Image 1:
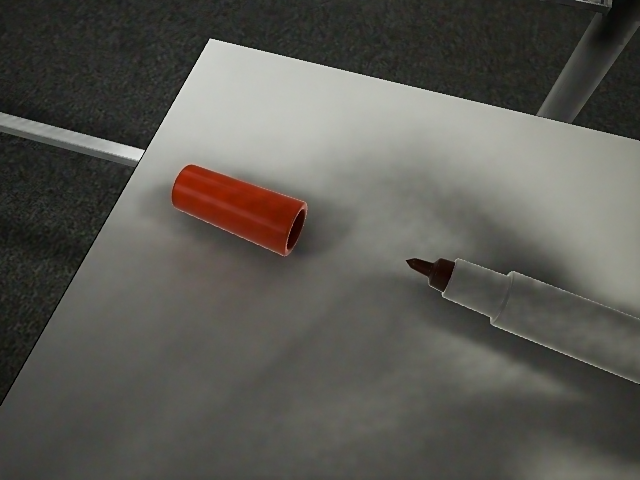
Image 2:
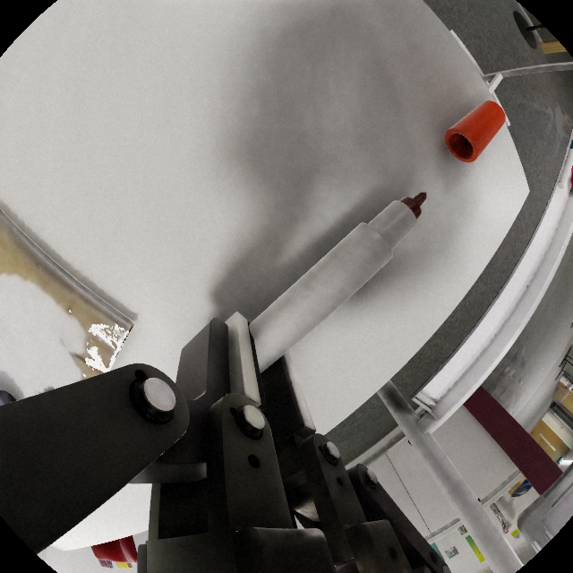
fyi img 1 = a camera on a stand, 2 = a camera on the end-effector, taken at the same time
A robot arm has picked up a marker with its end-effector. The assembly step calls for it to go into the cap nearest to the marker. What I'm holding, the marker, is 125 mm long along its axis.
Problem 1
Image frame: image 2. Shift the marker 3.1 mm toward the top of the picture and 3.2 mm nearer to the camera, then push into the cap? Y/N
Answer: No. That move goes the wrong way. Shift the marker 3.1 mm toward the top of the picture and 3.2 mm further from the camera. Then guide it straight in.
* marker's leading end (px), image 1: [405, 260]
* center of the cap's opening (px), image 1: [296, 229]
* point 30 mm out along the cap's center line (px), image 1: [396, 268]
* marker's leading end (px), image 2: [426, 192]
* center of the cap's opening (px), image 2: [460, 146]
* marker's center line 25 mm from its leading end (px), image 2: [379, 237]
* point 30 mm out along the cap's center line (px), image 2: [419, 186]
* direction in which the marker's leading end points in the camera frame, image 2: [0.73, -0.67, -0.12]
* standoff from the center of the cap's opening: 31.4 mm
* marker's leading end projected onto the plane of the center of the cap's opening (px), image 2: [469, 148]
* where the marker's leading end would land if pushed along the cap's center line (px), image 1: [297, 219]
